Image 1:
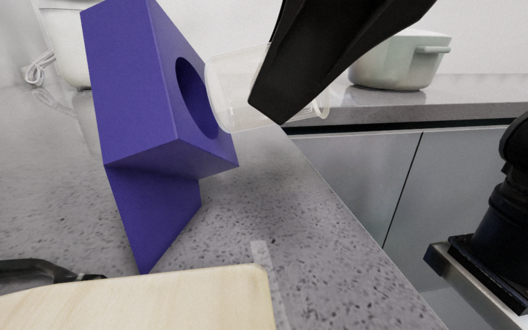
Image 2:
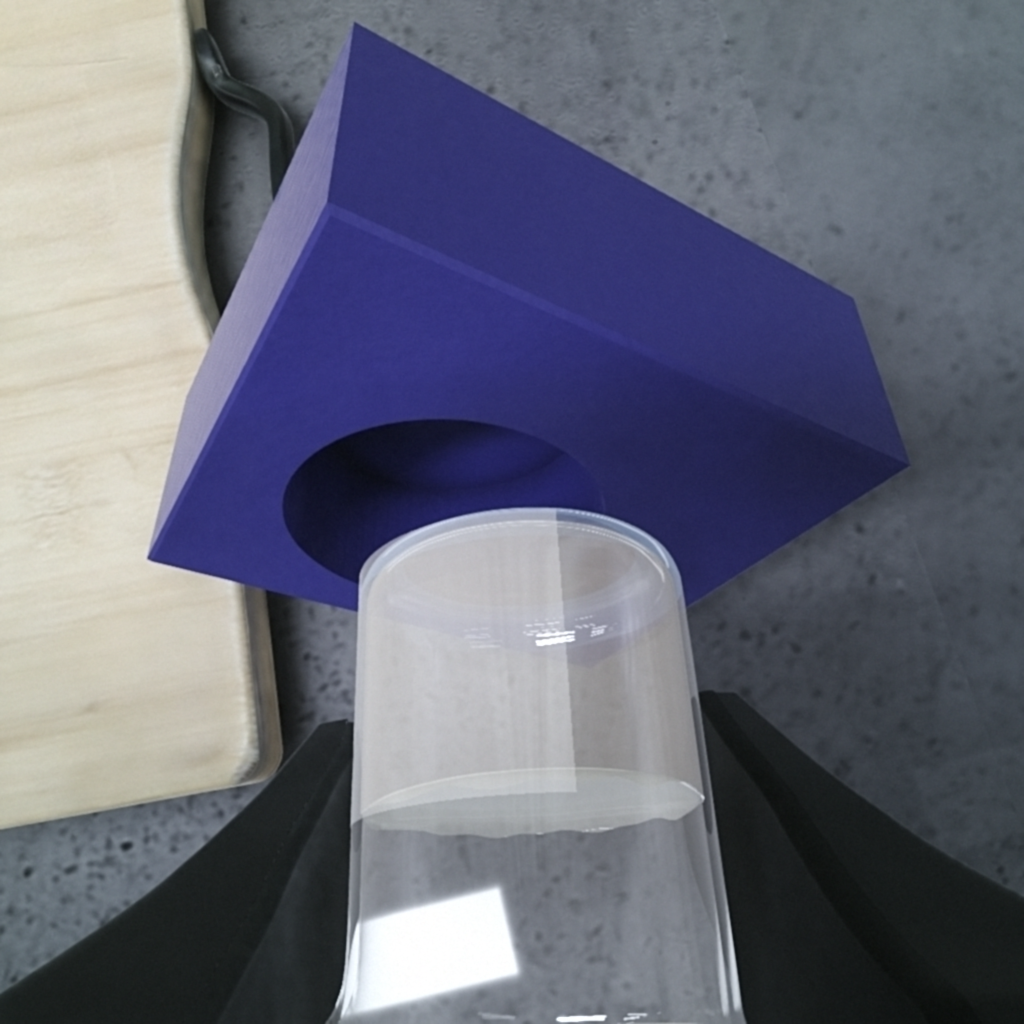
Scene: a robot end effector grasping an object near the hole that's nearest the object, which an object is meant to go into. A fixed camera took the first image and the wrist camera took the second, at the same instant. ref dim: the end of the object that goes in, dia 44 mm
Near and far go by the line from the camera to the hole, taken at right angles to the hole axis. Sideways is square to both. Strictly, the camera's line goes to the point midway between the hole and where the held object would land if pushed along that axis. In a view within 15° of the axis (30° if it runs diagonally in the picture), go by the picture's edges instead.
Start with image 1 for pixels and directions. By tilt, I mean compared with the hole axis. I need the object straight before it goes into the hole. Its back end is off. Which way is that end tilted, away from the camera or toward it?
Away from the camera.
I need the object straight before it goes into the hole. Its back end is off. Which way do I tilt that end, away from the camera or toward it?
Toward the camera.
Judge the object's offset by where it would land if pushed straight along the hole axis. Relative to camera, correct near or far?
Near
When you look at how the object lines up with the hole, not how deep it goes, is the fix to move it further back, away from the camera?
No
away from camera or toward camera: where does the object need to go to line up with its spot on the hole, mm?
toward camera, 10.4 mm
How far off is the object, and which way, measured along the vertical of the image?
1.8 mm toward the bottom
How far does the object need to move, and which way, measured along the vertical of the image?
1.8 mm toward the top
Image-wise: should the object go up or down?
Up
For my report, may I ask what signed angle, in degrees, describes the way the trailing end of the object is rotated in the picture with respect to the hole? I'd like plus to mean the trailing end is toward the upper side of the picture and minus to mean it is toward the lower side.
-7°
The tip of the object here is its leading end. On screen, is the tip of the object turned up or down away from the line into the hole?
up
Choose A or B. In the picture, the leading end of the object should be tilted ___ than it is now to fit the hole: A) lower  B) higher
A
